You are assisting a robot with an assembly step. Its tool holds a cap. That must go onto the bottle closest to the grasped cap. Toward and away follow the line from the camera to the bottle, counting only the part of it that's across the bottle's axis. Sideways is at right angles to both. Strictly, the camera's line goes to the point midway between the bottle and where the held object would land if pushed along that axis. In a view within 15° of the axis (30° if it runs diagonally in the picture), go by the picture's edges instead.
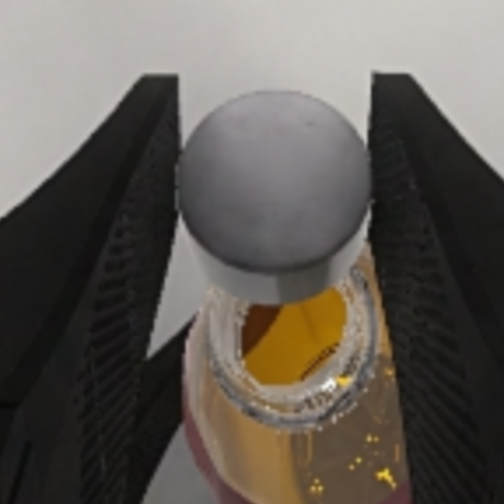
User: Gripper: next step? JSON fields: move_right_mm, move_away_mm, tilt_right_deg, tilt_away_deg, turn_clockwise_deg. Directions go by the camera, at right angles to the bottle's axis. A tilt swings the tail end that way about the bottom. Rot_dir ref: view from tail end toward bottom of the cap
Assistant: {"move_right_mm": -6.8, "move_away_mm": -10.3, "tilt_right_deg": -11, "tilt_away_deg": -2, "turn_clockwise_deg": 0}
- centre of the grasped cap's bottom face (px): [275, 208]
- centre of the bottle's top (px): [279, 303]
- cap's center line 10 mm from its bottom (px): [274, 178]
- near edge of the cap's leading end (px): [325, 292]
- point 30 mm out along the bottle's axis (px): [240, 244]
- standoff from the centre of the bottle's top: 7.6 mm
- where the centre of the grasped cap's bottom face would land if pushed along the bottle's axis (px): [283, 224]
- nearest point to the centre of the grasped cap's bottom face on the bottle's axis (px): [270, 290]
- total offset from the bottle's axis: 12.4 mm
